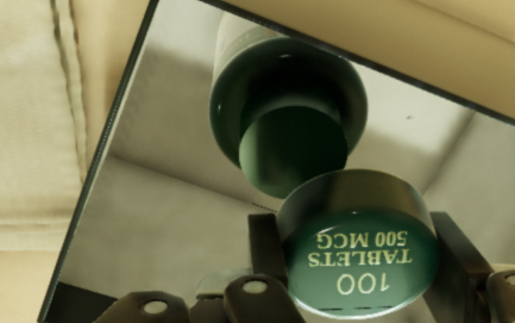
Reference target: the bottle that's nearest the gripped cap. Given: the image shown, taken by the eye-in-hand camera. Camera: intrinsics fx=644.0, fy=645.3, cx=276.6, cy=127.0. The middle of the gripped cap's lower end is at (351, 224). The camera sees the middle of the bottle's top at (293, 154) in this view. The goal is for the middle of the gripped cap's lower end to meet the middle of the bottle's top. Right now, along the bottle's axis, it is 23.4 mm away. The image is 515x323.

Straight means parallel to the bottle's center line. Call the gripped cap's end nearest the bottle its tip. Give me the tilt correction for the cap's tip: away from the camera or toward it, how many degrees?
Away from the camera, 9.0°

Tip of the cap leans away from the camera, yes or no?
No

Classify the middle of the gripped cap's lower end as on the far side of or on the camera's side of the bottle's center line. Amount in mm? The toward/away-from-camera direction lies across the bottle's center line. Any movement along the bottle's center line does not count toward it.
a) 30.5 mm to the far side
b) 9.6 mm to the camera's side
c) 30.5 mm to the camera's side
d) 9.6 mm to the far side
d

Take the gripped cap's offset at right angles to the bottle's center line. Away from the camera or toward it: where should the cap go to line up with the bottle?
Toward it

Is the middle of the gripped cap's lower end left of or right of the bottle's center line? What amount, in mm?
Right, 11.8 mm

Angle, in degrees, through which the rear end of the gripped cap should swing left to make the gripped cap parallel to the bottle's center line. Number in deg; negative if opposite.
-2.6

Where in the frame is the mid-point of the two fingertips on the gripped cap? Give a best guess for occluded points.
(345, 244)

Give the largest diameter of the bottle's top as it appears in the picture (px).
109 px

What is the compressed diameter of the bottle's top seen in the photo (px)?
94 px

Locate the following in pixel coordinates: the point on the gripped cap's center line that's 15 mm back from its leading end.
(358, 270)

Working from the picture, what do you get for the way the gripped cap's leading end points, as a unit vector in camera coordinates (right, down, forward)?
[-0.02, -0.61, 0.79]

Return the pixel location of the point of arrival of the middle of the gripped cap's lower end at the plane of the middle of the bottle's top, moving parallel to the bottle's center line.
(339, 175)
